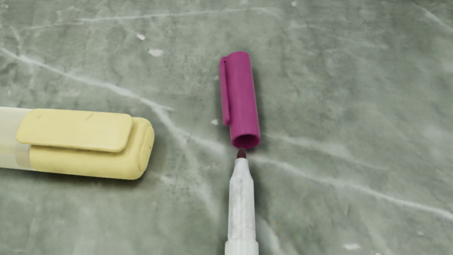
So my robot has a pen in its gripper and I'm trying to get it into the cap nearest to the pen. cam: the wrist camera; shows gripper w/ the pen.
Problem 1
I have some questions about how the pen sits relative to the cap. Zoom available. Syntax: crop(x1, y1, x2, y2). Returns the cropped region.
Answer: crop(150, 100, 300, 250)
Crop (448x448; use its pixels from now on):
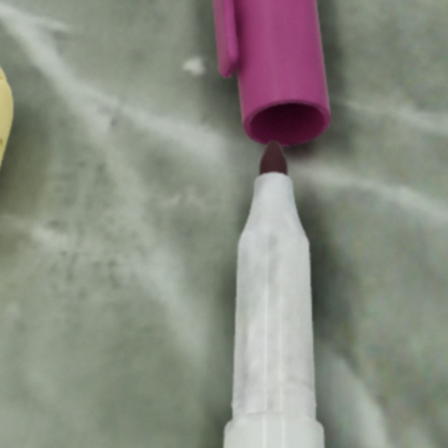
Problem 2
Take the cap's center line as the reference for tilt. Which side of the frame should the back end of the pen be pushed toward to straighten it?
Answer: Right
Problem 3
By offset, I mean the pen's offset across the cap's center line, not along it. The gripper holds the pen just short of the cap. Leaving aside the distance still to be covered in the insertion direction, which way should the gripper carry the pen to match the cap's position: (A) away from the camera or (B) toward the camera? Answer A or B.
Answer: A
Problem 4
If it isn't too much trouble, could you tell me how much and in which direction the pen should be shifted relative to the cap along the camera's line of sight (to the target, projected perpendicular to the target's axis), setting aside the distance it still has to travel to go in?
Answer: 3.5 mm away from the camera
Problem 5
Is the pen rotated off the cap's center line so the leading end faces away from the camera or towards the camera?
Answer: Away
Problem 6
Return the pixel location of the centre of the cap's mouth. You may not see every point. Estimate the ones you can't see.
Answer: (286, 124)
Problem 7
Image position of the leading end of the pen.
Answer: (273, 142)
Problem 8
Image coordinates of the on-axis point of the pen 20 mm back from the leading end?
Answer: (273, 294)
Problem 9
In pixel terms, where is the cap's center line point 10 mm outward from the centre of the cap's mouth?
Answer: (295, 195)
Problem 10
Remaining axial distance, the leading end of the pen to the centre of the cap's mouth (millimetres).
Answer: 4.5 mm
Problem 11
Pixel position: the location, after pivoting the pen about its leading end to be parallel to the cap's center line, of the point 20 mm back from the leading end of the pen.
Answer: (290, 298)
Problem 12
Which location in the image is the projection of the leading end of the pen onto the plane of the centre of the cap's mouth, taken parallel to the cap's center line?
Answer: (269, 110)
